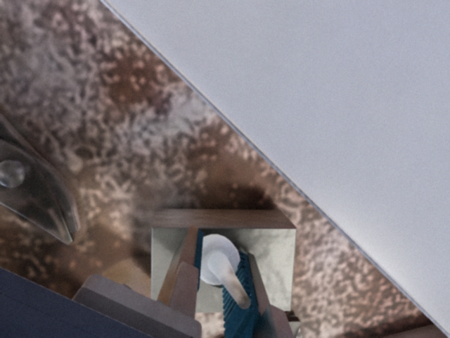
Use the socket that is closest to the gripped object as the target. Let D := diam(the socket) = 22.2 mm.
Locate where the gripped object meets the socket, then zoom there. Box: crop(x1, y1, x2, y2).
crop(80, 128, 290, 338)
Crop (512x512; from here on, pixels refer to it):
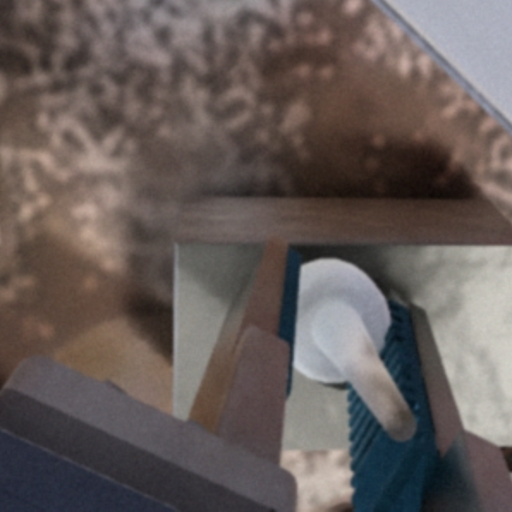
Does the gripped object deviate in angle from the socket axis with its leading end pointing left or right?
Left
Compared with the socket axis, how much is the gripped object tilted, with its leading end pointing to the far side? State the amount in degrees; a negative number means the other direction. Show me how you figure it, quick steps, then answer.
If it were straight, the gripped object would be seen about 23° from end-on
It's seen about 12° from end-on
Its back end leans 23 - 12 = 11° to the near side, so its leading end points to the far side
So: 11
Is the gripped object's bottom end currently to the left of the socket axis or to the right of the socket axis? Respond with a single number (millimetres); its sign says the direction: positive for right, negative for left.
-3.7
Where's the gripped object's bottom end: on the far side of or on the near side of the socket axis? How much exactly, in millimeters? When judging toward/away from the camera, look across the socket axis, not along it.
Near side, 6.4 mm
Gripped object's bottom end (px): [326, 311]
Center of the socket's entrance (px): [352, 333]
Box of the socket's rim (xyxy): [291, 276, 411, 390]
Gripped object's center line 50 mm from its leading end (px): [370, 378]
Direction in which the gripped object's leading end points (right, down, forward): [-0.14, 0.06, 0.99]
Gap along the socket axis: 2.3 mm
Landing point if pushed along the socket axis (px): [325, 307]
